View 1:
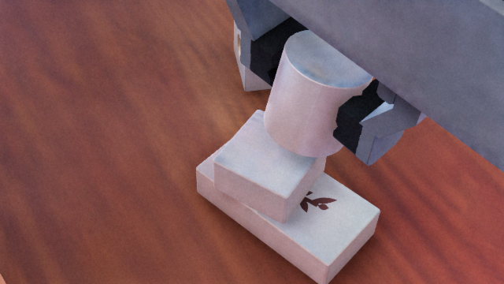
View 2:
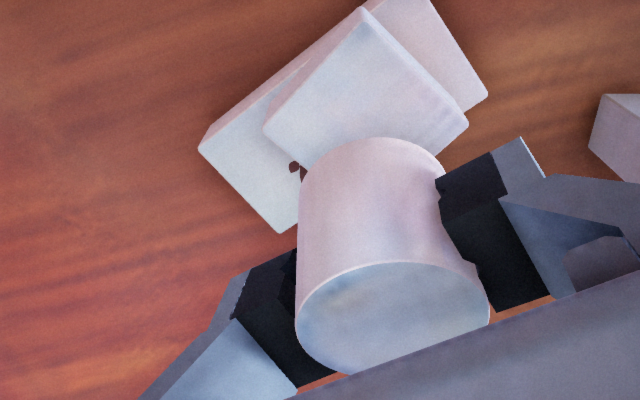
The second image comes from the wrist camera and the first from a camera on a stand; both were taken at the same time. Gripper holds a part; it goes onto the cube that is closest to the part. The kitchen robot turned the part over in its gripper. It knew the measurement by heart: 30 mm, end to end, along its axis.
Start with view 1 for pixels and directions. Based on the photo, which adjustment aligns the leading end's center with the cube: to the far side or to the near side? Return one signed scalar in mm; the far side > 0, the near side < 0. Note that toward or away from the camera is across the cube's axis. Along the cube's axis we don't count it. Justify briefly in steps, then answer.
View 1: leading end at (305, 126), cube at (271, 150)
View 2: leading end at (373, 199), cube at (364, 128)
Let g be the gap along the axis, d the offset away from view 1's camera, and s the offset to the right in view 1
s ≈ 10.4 mm
In view 1 it looks 8.8 mm out along the axis: 0.66 g + 0.75 d - 0.03 s = 8.8
In view 2 it looks -0.2 mm across the axis (right is positive): 0.89 d - 0.45 s = -0.2
Solving: g = 8.1 mm, d = 5.0 mm
So: -5.0
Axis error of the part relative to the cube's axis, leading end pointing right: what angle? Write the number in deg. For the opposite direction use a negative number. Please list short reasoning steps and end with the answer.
Leading end at (305, 126)
20 mm back along its center line: (321, 81)
If it were straight, that would be at (310, 83)
The difference has a component of 10.8 px right
At about 3.17 px/mm, that's 10.8 / 3.17 = 3.4 mm
Its tail end leans asin(3.4 / 20) = 10° that way, so its leading end points left
So: -10
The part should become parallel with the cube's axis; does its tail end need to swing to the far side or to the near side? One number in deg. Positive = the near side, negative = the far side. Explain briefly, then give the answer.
Leading end at (305, 126)
20 mm back along its center line: (321, 81)
If it were straight, that would be at (310, 83)
The difference has a component of 3.8 px to the far side
At about 2.16 px/mm, that's 3.8 / 2.16 = 1.8 mm
Its tail end leans asin(1.8 / 20) = 5° that way, so its leading end points to the near side
So: +5
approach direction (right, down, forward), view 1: [-0.03, 0.67, 0.75]
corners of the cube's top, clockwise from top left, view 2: (364, 15), (473, 125), (364, 219), (257, 131)
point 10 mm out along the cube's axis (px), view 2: (367, 148)
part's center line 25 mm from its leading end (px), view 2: (388, 302)
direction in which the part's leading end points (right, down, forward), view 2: [-0.01, -0.65, 0.76]
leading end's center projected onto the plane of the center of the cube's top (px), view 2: (370, 180)
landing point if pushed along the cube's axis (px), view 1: (303, 142)
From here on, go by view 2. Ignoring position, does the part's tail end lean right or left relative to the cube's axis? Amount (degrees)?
0 degrees
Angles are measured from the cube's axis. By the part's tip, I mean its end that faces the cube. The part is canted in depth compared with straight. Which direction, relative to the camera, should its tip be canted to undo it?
Away from the camera
